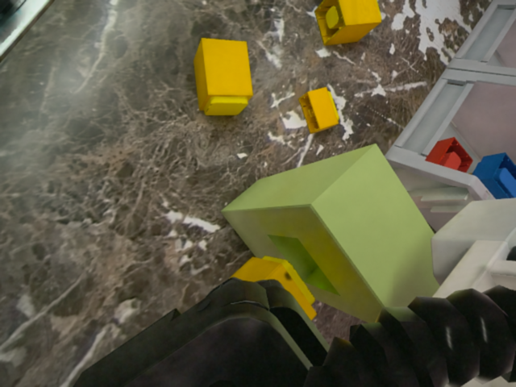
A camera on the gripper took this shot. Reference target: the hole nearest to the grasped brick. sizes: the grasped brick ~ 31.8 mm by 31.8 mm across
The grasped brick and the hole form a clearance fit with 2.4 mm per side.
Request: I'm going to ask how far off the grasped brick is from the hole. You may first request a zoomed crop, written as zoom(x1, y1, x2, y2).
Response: zoom(250, 200, 380, 330)
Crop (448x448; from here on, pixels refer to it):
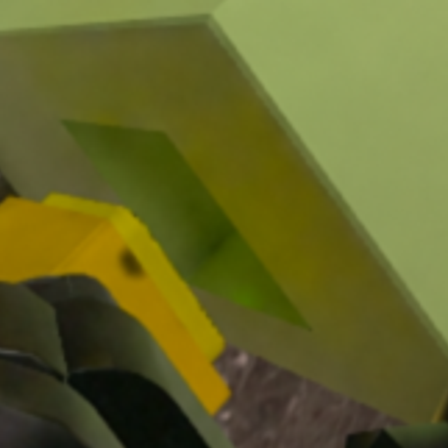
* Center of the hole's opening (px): [175, 216]
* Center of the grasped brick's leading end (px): [134, 266]
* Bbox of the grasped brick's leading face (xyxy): [45, 189, 233, 352]
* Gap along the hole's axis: 9.9 mm
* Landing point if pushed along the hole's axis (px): [178, 221]

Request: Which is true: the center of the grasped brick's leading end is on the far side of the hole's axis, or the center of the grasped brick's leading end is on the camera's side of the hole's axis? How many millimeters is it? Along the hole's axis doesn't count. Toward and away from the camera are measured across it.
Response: 0.7 mm to the far side

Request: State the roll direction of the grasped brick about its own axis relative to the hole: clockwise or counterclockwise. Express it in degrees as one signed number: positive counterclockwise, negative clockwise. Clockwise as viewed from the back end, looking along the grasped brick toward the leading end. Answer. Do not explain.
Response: -2

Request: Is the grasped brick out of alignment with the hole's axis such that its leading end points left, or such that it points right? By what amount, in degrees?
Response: 0°

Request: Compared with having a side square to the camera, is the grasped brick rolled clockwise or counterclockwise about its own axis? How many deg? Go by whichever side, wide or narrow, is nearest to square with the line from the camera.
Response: 28° clockwise

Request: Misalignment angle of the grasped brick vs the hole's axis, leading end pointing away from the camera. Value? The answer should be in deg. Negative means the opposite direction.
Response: 4
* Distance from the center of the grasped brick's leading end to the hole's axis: 1.1 mm
